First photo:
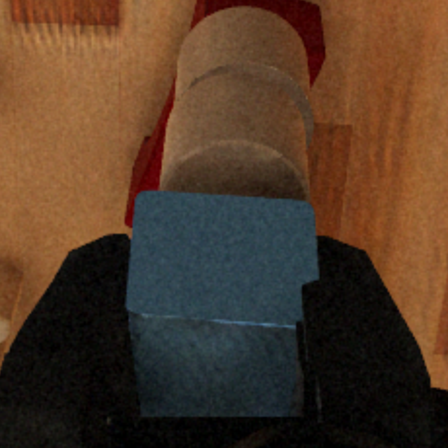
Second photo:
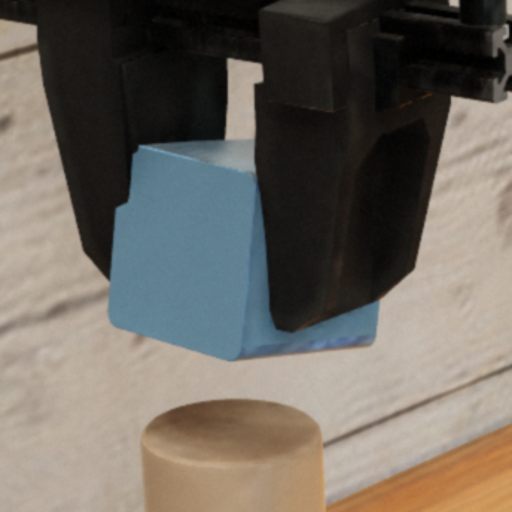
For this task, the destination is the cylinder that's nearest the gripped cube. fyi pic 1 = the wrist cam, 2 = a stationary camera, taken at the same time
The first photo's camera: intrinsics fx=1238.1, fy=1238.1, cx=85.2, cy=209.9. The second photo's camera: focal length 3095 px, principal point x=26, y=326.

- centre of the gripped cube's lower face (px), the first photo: x=217, y=254
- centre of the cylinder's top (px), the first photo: x=233, y=208
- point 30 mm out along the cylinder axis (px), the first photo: x=231, y=301
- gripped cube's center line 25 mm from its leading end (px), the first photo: x=215, y=363
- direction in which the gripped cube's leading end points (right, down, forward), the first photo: [0.08, -0.68, 0.72]
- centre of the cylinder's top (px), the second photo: x=230, y=428
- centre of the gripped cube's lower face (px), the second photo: x=240, y=337
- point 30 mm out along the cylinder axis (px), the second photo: x=223, y=247
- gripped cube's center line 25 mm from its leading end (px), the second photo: x=254, y=178
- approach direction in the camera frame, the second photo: [0.06, 0.94, 0.34]
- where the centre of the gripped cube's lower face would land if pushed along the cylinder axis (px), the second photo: x=243, y=432
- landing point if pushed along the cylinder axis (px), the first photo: x=218, y=207
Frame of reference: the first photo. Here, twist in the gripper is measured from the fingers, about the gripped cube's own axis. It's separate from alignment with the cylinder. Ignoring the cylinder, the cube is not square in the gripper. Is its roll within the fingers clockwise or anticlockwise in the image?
Clockwise
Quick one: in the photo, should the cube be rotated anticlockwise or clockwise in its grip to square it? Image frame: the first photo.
It should be rotated anticlockwise in its grip.
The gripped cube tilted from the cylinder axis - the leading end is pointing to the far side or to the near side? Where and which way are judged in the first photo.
near side
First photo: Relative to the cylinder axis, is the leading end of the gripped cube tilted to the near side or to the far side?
near side
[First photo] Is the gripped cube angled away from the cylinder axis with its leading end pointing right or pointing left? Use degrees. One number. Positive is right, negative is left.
-1
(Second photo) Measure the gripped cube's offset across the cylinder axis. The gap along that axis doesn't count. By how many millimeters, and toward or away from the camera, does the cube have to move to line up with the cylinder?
1.9 mm away from the camera.
